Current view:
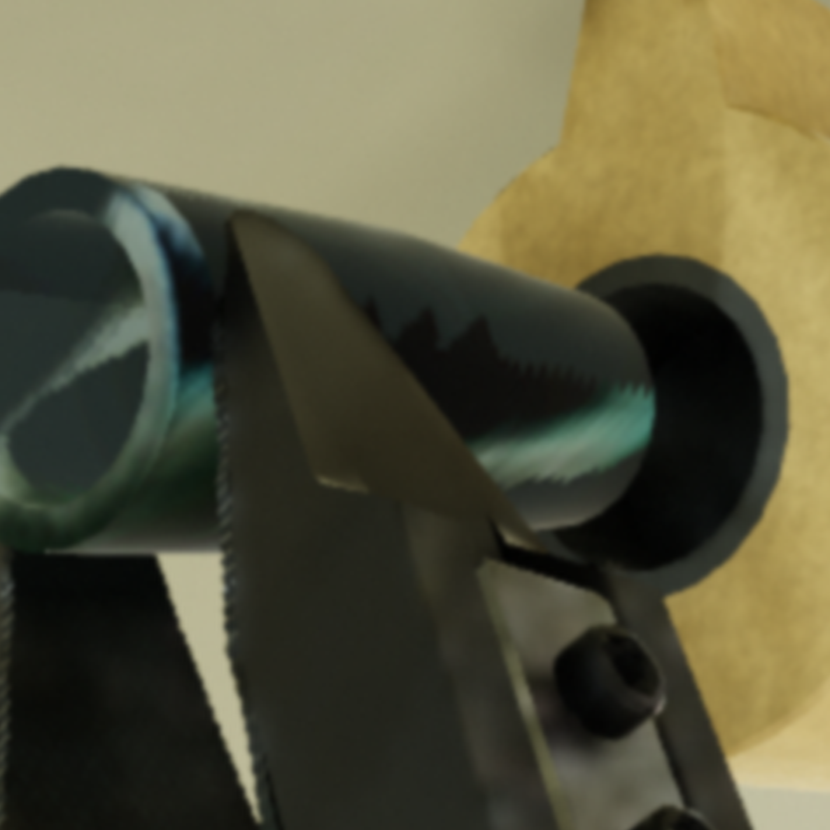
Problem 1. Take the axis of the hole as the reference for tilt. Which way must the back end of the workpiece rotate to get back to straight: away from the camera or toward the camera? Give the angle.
Away from the camera, 2°

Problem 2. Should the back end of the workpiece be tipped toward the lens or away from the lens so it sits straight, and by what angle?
Away from the lens, 2°

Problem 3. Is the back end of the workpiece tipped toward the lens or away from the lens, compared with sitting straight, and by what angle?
Toward the lens, 2°

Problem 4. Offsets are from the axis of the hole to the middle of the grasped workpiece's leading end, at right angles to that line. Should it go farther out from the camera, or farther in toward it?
Farther in toward the camera, 2.4 mm.

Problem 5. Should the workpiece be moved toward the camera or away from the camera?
toward the camera

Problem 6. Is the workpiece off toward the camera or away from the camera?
away from the camera

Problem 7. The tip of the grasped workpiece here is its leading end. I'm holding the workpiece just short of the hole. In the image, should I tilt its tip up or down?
Down

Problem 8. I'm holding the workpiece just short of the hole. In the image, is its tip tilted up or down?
Up

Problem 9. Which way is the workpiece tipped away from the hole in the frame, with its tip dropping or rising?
rising
